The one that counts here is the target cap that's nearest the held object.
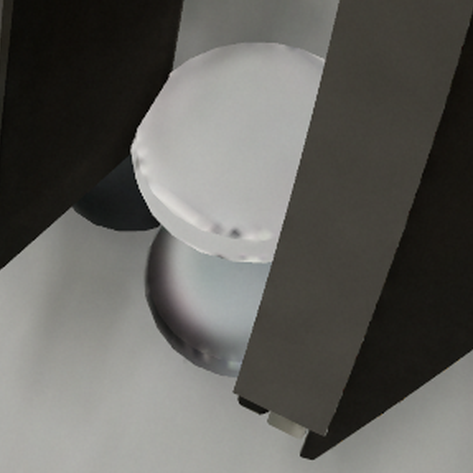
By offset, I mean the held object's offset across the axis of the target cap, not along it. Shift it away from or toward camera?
Toward
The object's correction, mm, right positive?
-0.8 mm
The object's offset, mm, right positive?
0.8 mm
